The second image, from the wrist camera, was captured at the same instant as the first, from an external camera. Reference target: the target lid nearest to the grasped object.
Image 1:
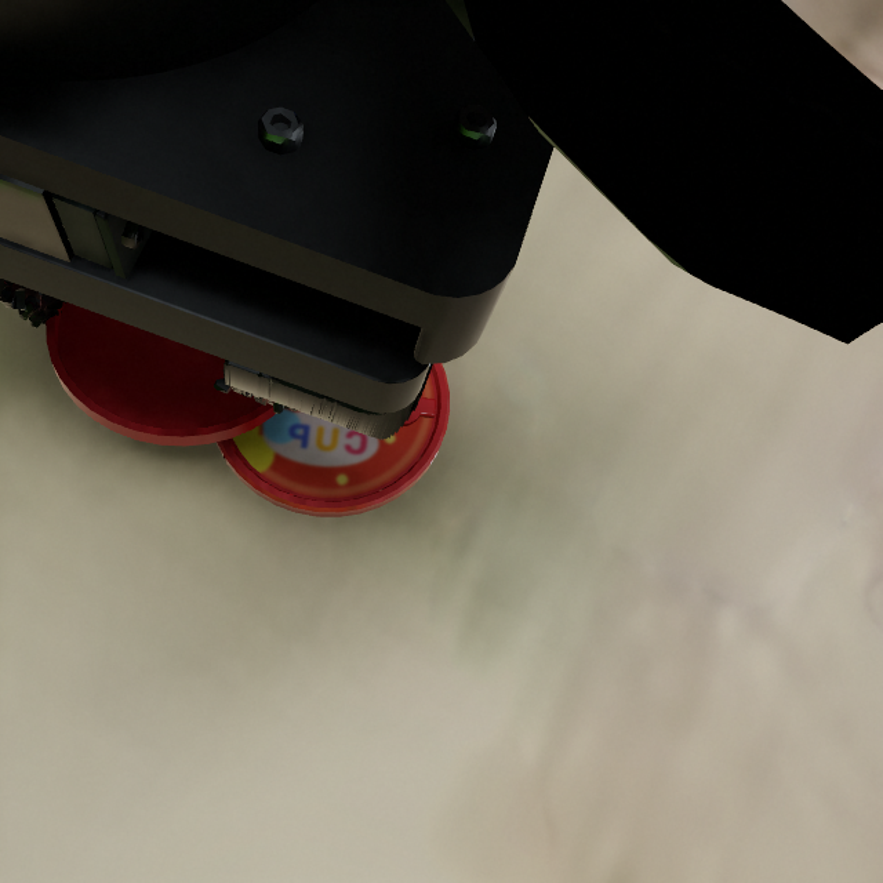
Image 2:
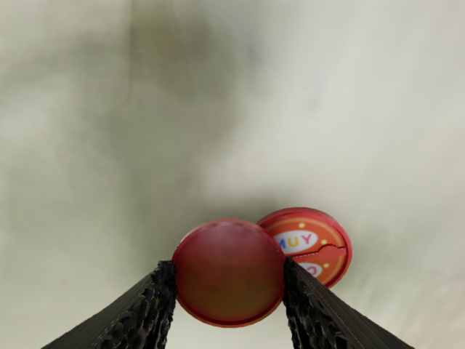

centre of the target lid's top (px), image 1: [331, 394]
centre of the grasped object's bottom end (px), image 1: [185, 336]
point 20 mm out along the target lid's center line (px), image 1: [333, 353]
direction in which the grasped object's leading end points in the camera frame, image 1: [-0.19, 0.47, 0.86]
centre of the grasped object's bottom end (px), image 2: [229, 271]
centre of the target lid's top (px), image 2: [296, 260]
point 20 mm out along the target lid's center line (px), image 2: [309, 299]
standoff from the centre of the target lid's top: 6.2 mm
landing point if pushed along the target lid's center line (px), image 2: [229, 261]
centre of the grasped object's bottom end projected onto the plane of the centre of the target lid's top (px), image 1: [190, 350]
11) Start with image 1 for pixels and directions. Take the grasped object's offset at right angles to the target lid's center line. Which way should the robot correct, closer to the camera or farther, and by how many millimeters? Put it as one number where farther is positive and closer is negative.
-14.0 mm
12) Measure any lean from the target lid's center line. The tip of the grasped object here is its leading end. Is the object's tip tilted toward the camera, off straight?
Yes.
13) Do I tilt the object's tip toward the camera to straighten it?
No.
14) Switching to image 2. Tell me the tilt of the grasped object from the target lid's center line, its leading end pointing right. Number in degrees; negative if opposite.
-2
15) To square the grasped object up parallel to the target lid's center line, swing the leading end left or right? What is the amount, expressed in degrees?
right, 2°
